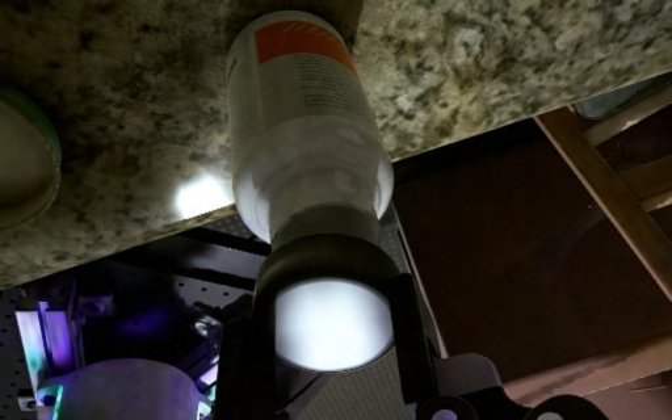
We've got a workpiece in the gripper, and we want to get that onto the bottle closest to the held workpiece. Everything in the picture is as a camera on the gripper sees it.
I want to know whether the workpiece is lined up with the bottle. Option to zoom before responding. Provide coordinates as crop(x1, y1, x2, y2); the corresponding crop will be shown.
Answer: crop(230, 170, 440, 380)
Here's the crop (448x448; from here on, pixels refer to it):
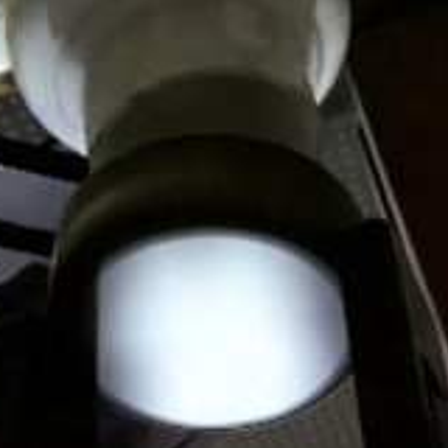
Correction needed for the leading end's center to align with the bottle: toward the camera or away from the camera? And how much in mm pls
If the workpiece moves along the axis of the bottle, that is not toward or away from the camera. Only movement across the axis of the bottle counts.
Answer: 5.6 mm toward
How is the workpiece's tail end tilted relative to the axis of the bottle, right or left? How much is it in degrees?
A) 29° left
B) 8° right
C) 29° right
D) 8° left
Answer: D
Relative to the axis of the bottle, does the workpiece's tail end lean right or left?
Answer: left
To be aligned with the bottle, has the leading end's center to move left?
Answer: no
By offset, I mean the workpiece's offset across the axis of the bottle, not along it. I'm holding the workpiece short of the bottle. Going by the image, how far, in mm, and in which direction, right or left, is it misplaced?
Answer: 2.1 mm, left
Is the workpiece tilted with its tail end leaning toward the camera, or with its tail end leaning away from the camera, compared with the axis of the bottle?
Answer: toward
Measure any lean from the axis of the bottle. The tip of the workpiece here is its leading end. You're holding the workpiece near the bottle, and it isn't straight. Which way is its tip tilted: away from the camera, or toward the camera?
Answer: away
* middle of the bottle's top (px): (208, 157)
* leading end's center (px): (211, 250)
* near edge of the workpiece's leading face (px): (188, 130)
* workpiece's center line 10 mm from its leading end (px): (211, 308)
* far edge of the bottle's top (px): (224, 234)
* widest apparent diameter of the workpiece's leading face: 312 px
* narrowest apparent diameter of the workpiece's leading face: 224 px
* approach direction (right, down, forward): [-0.17, -0.66, 0.73]
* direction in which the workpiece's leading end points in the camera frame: [-0.01, -0.60, 0.80]
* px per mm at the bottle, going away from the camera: 5.2
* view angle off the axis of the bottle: 46°
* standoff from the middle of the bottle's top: 11.1 mm
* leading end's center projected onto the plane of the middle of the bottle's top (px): (199, 188)
